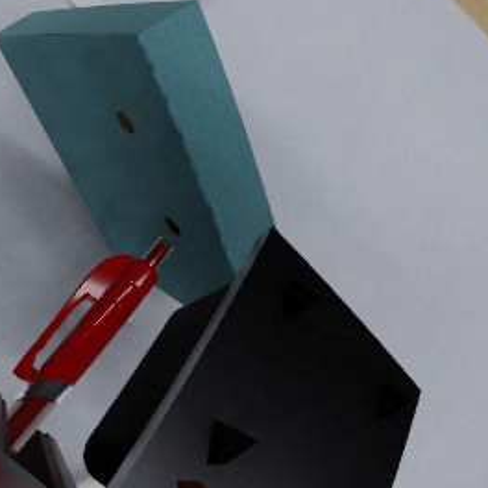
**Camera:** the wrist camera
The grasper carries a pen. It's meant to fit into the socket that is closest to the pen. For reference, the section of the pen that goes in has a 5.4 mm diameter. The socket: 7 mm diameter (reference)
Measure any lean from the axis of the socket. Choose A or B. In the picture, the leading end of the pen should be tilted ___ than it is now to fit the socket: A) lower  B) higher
A

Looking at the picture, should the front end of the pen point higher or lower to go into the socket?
lower

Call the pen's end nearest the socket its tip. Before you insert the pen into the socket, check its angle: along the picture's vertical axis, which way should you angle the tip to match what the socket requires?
Down

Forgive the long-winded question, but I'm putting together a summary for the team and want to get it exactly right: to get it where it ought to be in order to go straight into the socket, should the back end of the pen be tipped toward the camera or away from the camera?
Away

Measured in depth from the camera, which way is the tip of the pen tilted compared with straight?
Away from the camera

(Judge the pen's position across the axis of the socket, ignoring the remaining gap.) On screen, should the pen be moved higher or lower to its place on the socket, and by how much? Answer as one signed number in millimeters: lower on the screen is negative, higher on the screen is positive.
+2.6 mm

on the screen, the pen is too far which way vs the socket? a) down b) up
a
